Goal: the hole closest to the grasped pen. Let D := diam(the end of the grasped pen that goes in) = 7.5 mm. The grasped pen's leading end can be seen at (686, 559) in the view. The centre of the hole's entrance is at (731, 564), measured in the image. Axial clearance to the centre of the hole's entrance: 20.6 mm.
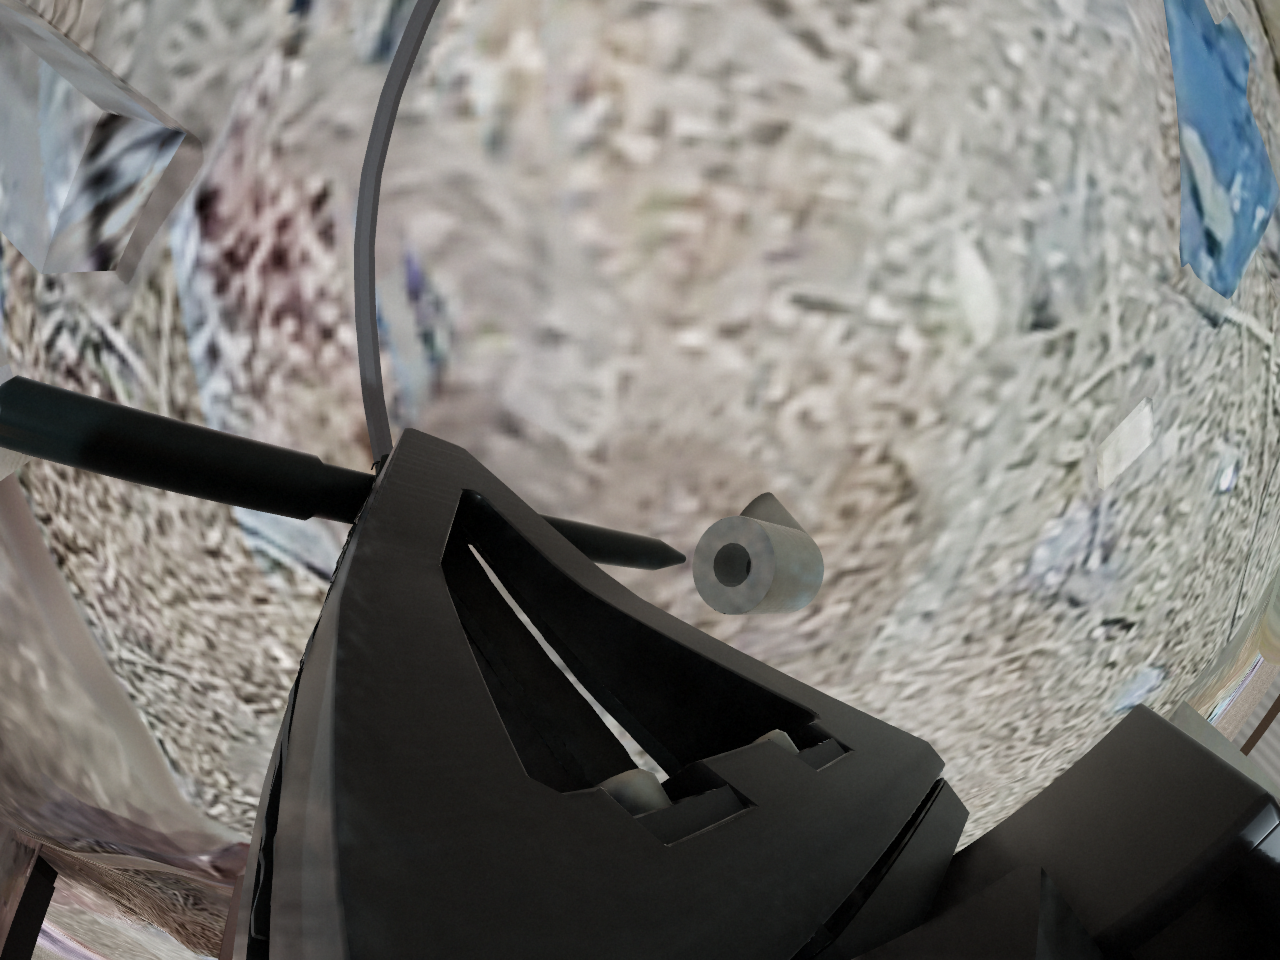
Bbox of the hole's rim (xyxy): [713, 542, 750, 587]
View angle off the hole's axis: 33 deg
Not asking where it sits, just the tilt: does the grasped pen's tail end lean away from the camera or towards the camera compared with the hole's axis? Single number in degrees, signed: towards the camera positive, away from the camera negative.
4
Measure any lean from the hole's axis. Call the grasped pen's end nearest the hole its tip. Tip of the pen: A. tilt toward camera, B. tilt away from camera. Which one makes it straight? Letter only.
A
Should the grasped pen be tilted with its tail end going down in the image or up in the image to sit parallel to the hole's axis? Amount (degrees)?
Down, 1 deg
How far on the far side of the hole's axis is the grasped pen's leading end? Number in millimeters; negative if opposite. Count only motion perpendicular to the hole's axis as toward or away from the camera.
0.0
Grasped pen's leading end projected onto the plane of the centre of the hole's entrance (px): (731, 564)
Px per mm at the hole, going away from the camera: 3.0
